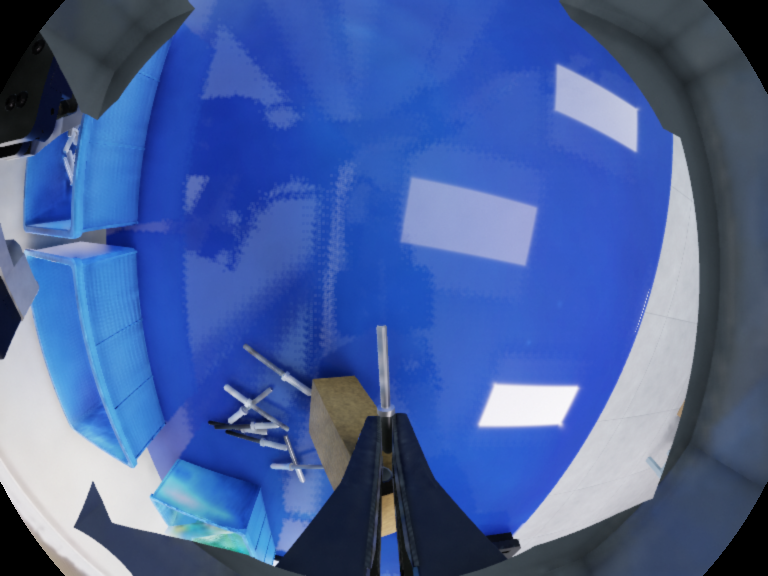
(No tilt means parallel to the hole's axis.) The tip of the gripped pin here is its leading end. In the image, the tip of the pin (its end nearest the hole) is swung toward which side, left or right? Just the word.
right
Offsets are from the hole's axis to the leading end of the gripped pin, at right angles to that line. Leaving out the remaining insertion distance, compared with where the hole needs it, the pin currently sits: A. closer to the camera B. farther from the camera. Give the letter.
B
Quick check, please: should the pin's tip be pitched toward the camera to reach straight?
No
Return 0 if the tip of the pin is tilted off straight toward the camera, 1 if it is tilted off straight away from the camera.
0
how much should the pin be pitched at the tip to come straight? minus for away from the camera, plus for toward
-5.2°
